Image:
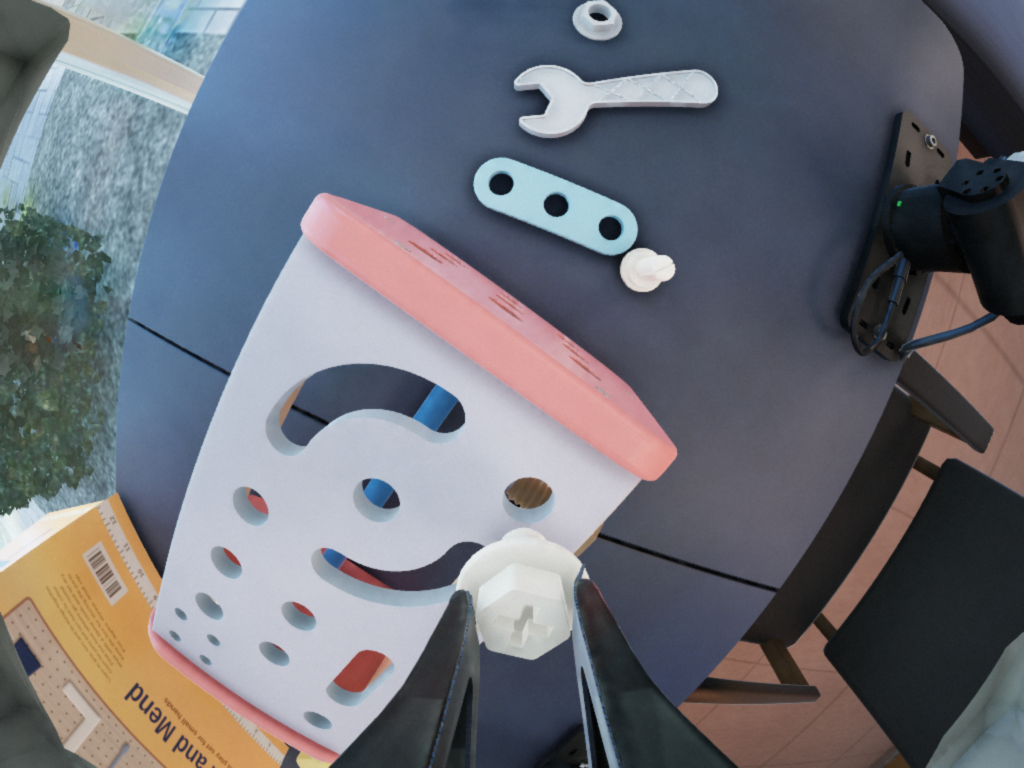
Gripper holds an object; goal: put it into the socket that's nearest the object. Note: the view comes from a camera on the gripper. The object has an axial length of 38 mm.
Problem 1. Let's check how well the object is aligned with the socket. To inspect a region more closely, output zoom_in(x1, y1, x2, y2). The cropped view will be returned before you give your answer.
zoom_in(450, 430, 720, 700)
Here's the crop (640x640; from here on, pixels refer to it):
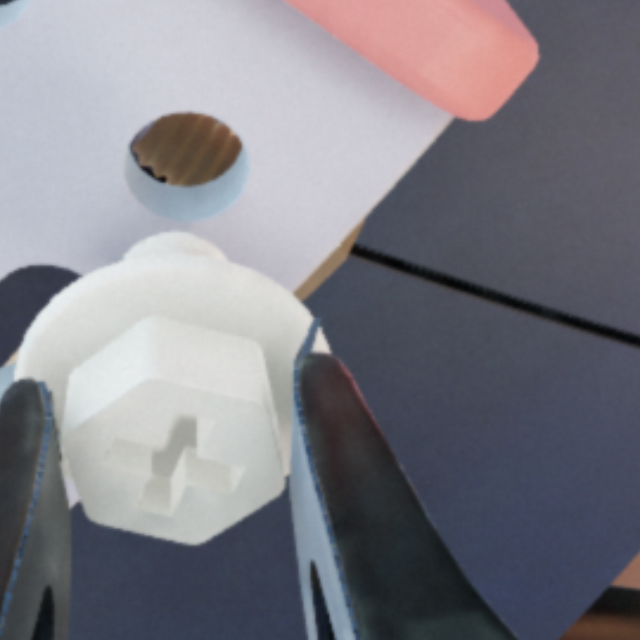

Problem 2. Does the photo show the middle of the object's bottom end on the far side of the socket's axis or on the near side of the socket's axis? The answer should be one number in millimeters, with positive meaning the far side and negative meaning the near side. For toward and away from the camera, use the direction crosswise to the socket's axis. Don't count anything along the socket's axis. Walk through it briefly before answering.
Leading end at [171, 272], socket at [186, 168]
Gap along the axis ≈ 5.6 mm
Pushed straight in, it lands at [172, 249]
Its miss has a component of 81.0 px to the far side
Scale that way ≈ 6.74 px/mm
Offset = 81.0 / 6.74 = 12.0 mm
Answer: 12.0

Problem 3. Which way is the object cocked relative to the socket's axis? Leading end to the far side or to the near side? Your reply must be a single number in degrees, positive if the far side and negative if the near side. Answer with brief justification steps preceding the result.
If it were straight, the object would be seen about 33° from end-on
It's seen about 30° from end-on
Its back end leans 33 - 30 = 3° to the near side, so its leading end points to the far side
Answer: 3

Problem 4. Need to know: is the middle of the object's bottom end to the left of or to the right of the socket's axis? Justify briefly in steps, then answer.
Leading end at [171, 272], socket at [186, 168]
Gap along the axis ≈ 5.6 mm
Pushed straight in, it lands at [172, 249]
Its miss has a component of 12.3 px left
Scale that way ≈ 7.89 px/mm
Offset = 12.3 / 7.89 = 1.6 mm
Answer: Left
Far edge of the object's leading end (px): [170, 315]
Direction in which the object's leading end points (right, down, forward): [0.02, -0.17, 0.99]
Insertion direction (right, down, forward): [0.04, -0.22, 0.97]
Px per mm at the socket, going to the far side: 7.0
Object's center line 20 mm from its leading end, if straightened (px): [168, 370]
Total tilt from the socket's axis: 3°
